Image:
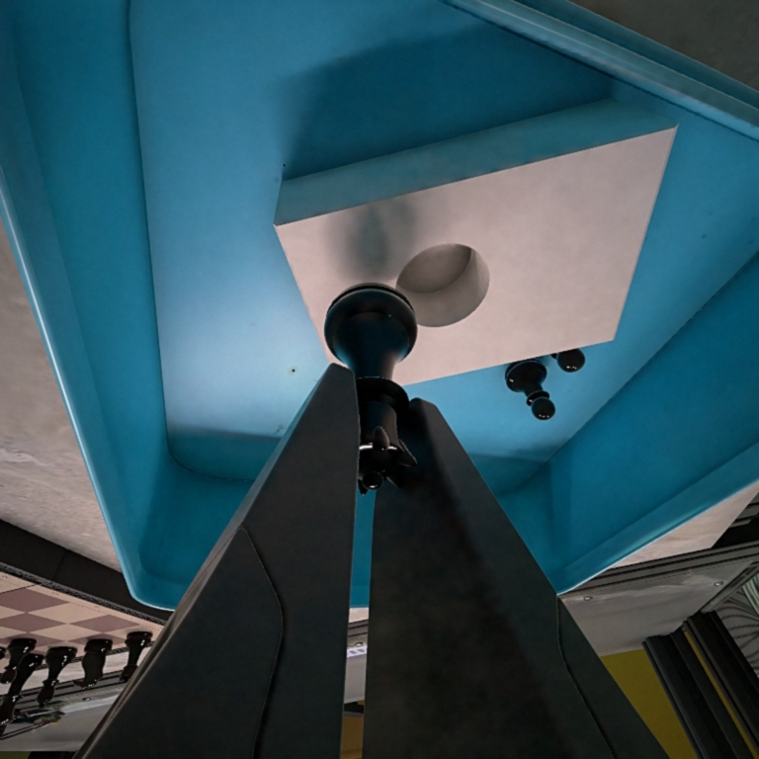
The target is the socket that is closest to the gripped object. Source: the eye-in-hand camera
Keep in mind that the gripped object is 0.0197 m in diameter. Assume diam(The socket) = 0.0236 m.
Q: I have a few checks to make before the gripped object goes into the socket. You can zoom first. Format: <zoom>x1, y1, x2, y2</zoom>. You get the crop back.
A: <zoom>100, 100, 570, 570</zoom>
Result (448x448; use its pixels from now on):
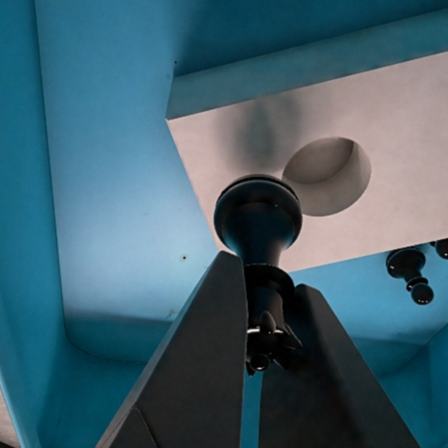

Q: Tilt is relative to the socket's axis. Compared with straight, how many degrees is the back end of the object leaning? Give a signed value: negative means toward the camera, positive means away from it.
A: -2°

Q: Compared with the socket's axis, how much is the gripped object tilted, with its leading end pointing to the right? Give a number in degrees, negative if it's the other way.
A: 5

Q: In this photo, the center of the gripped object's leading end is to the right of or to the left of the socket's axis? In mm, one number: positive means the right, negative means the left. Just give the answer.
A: -17.8

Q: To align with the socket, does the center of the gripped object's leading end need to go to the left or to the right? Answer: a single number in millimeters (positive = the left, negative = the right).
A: -17.8

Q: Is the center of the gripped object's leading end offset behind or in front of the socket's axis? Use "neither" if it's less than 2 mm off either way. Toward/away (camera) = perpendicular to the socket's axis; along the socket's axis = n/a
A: in front

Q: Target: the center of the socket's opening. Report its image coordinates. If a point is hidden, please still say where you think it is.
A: [326, 180]

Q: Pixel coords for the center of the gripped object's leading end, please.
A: [258, 209]

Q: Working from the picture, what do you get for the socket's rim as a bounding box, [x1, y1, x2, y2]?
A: [281, 136, 371, 216]

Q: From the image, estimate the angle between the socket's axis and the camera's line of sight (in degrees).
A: 35

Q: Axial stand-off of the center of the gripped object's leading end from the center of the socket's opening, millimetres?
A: 12.0 mm

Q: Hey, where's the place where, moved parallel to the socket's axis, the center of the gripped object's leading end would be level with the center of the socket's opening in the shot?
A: [253, 180]
